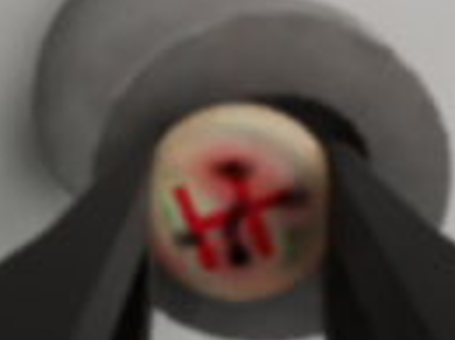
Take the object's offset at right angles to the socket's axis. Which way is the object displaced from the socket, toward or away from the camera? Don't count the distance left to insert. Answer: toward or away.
toward
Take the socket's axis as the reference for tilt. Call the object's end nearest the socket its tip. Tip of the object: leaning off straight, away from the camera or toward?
Away
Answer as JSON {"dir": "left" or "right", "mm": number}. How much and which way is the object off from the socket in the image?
{"dir": "left", "mm": 5.0}
